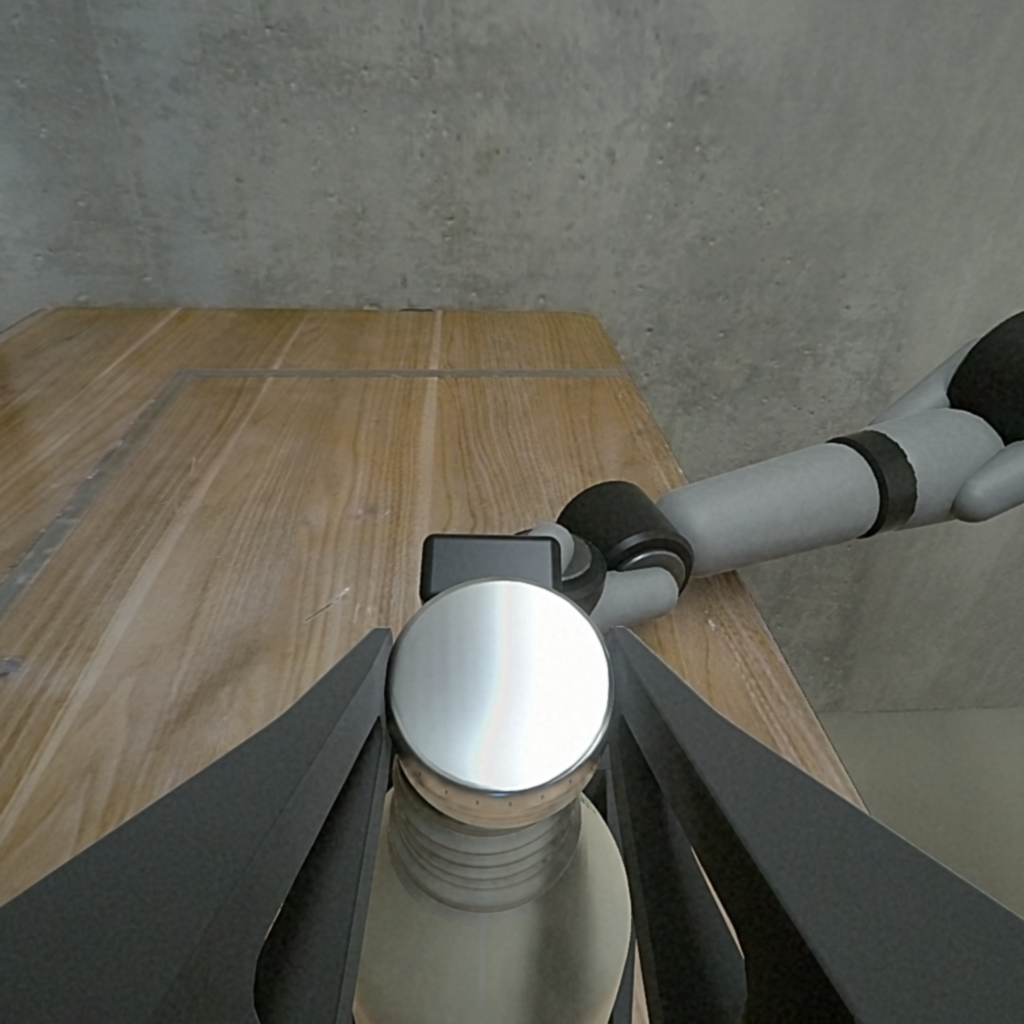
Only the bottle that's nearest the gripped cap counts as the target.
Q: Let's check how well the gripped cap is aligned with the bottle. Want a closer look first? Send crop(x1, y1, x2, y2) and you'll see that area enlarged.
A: crop(290, 500, 700, 910)
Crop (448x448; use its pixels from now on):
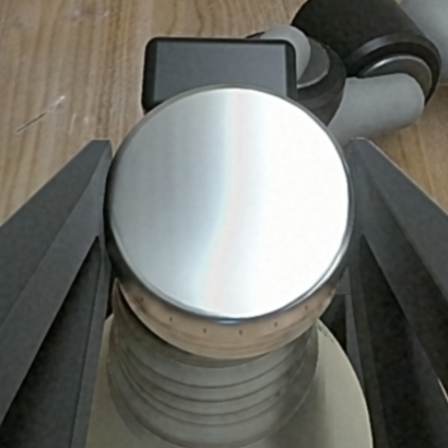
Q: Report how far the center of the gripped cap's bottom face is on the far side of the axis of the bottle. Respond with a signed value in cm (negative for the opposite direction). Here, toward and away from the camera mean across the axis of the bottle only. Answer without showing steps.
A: 0.10
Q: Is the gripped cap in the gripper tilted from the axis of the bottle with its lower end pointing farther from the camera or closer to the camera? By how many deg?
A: 19 degrees farther
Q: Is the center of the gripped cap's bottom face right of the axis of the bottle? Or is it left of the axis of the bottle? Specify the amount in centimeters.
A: 0.22 cm right
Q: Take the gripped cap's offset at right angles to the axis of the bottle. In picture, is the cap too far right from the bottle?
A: Yes
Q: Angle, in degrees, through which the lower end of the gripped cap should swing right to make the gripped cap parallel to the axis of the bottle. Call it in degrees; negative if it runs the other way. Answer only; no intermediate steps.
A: -1
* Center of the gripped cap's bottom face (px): (229, 231)
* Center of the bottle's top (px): (215, 265)
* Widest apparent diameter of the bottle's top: 198 px
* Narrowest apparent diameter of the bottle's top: 168 px
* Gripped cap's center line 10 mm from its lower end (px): (229, 208)
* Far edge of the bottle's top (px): (218, 190)
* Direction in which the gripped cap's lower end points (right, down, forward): [-0.02, 0.60, 0.80]
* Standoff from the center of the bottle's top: 0.74 cm
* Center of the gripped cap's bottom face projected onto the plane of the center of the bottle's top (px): (228, 260)
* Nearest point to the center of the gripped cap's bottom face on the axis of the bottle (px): (215, 236)
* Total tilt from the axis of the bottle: 19 degrees
